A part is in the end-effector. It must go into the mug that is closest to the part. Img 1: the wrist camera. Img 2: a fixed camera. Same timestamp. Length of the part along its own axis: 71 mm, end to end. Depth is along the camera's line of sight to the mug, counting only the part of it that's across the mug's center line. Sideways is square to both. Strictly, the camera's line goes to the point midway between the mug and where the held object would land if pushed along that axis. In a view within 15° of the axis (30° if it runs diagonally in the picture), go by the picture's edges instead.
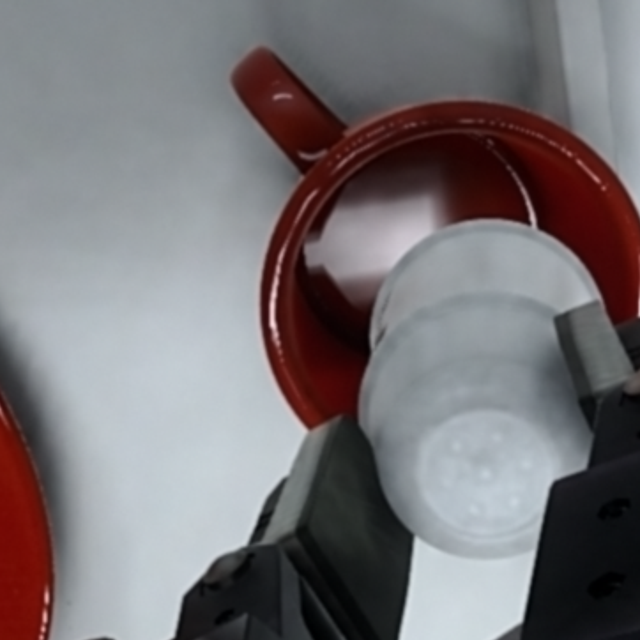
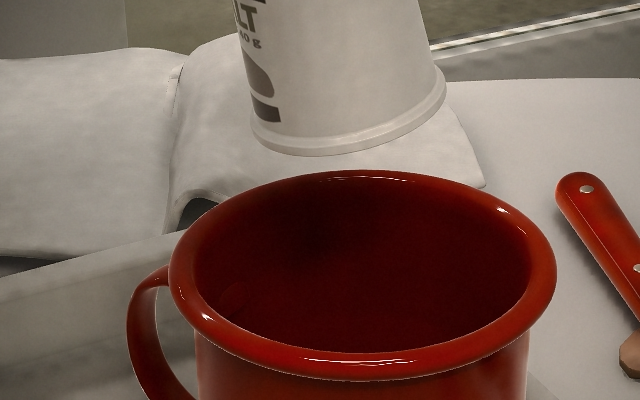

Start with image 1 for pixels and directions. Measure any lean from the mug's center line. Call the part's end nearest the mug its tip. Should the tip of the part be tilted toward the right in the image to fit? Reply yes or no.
no
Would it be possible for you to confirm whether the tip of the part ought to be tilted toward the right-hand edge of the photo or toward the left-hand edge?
It ought to be tilted toward the left-hand edge.
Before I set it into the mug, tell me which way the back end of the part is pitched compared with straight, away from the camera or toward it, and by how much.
Toward the camera by 7°
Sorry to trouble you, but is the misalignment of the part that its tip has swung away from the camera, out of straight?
Yes
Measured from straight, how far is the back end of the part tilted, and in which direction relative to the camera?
7°, toward the camera
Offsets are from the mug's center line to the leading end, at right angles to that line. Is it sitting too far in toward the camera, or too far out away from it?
Too far in toward the camera
